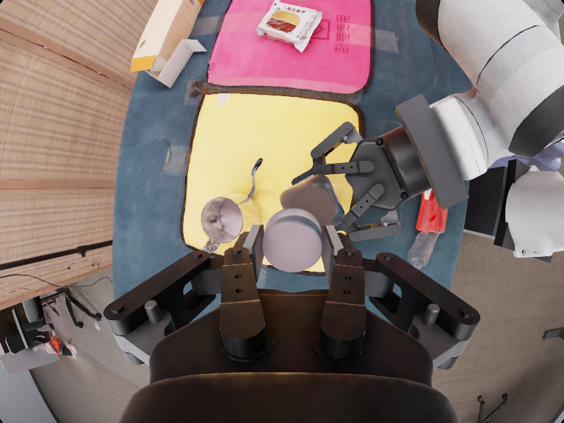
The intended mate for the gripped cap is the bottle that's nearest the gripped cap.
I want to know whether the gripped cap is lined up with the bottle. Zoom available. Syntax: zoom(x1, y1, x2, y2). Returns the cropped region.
zoom(210, 170, 350, 310)
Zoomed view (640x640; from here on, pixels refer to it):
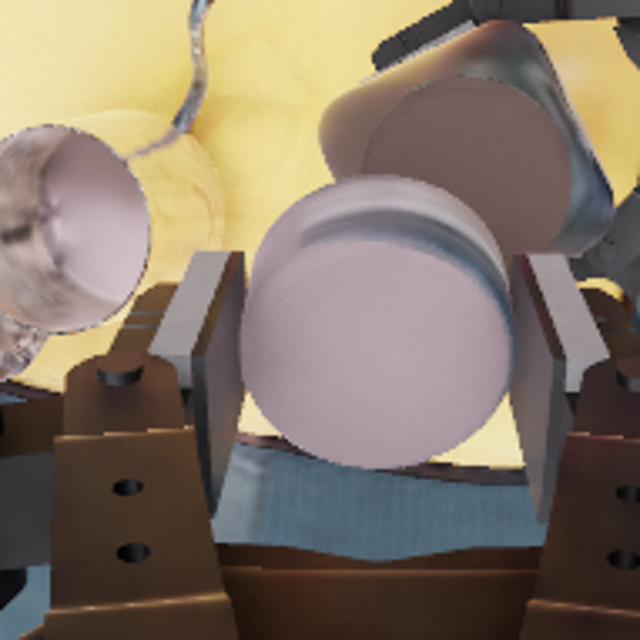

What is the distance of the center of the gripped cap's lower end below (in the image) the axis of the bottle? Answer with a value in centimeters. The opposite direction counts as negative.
1.57

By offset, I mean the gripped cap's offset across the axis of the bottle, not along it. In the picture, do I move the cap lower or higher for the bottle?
Move it higher in the picture.

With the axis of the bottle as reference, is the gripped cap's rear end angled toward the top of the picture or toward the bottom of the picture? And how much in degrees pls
20 degrees down

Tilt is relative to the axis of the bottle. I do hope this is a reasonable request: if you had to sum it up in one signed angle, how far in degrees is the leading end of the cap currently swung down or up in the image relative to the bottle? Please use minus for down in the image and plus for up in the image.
+20°

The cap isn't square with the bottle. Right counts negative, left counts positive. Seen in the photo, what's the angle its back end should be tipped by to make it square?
5°
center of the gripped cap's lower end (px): (378,292)
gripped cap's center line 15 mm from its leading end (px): (377,343)
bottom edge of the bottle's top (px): (464,287)
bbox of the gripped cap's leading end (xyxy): [250, 173, 506, 398]
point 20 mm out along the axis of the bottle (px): (464,194)
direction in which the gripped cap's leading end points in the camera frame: [0.05, -0.40, 0.91]
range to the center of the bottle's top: 17.4 cm

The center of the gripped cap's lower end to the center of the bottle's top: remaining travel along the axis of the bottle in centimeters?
Unclear from nearly end-on: probably 0.20 to 2.00 cm. A side view would settle it.
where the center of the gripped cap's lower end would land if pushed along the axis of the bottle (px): (382,284)
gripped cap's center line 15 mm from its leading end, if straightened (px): (368,307)
